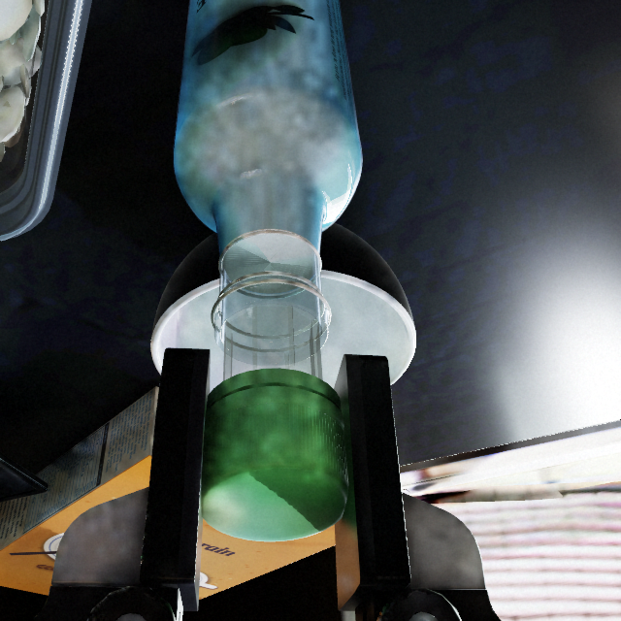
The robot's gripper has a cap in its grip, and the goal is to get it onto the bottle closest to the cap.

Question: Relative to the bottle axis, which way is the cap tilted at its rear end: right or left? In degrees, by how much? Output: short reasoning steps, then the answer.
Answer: Leading end at (272, 412)
10 mm back along its center line: (273, 461)
If it were straight, that would be at (273, 464)
The difference has a component of 0.3 px left
At about 5.93 px/mm, that's 0.3 / 5.93 = 0.1 mm
Its rear end leans asin(0.1 / 10) = 1° that way, so its leading end points right
Answer: 1 degree left

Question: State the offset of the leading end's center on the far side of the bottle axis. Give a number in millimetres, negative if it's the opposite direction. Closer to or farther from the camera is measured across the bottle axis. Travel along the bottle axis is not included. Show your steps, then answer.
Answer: Leading end at (272, 412), bottle at (272, 391)
Gap along the axis ≈ 9.9 mm
Pushed straight on, it lands at (271, 365)
Its miss has a component of 25.7 px towards the camera
Scale that way ≈ 2.75 px/mm
Offset = 25.7 / 2.75 = 9.3 mm
Answer: -9.3

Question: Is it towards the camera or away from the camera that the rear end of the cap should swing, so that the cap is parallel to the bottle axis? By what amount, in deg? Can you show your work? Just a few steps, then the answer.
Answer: Leading end at (272, 412)
10 mm back along its center line: (273, 461)
If it were straight, that would be at (273, 464)
The difference has a component of 3.4 px towards the camera
At about 2.56 px/mm, that's 3.4 / 2.56 = 1.3 mm
Its rear end leans asin(1.3 / 10) = 7° that way, so its leading end points away from the camera
Answer: 7 degrees away
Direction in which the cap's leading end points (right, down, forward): [-0.05, -0.70, 0.71]
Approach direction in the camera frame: [-0.05, -0.79, 0.61]
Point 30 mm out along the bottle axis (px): (275, 542)
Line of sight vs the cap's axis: 53 degrees
